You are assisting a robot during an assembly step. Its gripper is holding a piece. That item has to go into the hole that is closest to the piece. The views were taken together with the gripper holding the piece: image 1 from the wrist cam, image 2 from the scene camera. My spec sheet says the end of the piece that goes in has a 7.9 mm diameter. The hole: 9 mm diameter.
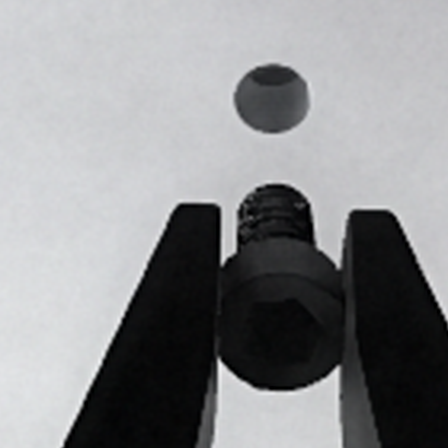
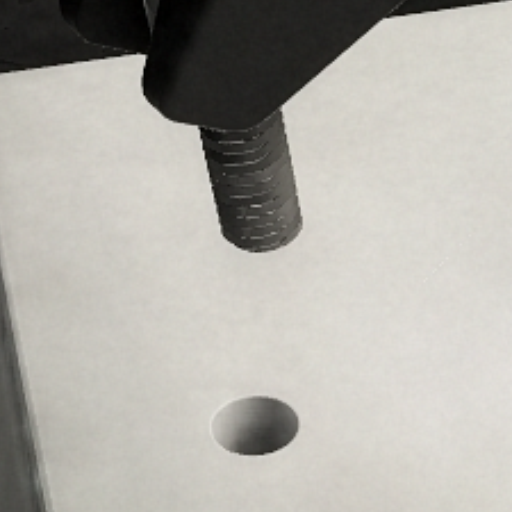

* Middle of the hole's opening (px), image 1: (272,99)
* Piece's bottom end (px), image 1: (274,215)
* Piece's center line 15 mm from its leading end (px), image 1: (278,273)
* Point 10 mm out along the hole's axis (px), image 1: (273,136)
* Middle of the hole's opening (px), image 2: (254,424)
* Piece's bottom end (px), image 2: (262,227)
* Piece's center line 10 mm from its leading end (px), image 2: (245,146)
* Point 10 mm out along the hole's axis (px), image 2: (250,351)
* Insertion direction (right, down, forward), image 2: [0.03, 0.75, 0.66]
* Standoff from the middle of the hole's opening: 25 mm
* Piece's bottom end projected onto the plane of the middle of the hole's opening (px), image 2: (272,415)
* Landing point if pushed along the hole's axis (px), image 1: (273,116)
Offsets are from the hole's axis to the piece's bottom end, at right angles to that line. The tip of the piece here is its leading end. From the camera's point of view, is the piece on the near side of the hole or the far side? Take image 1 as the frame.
The far side.
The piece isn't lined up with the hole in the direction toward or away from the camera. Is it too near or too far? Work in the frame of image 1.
Too far
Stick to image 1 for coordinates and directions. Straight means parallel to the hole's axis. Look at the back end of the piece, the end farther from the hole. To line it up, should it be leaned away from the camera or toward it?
Away
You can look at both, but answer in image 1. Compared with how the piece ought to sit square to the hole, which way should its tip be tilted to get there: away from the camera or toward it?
Toward it
